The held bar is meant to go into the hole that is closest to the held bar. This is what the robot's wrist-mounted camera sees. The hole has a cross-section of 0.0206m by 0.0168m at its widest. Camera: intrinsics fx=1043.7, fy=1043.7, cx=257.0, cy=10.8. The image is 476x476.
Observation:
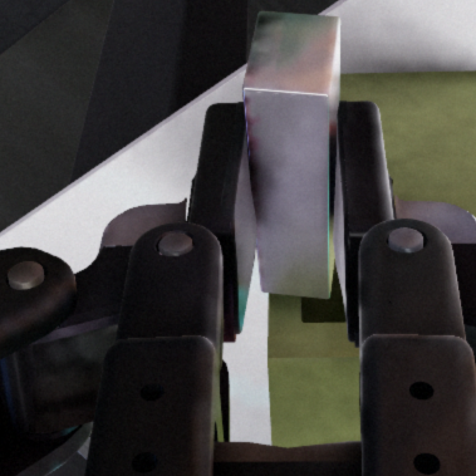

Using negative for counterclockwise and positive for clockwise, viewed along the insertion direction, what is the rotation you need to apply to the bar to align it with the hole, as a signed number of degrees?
-8°
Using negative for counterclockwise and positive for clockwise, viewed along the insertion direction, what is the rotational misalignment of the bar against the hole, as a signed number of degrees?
+8°
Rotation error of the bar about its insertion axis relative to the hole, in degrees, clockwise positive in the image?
+8
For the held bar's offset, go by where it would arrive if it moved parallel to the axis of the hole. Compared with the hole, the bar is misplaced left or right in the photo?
Left
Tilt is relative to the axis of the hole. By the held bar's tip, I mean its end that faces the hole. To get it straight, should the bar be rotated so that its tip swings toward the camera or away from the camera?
Toward the camera
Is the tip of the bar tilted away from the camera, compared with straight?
Yes
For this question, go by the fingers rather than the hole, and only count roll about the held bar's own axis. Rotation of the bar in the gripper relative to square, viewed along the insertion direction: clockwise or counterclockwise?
Clockwise
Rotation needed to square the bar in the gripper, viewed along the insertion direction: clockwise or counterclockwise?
Counterclockwise
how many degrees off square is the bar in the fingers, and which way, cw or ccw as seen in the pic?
8° cw
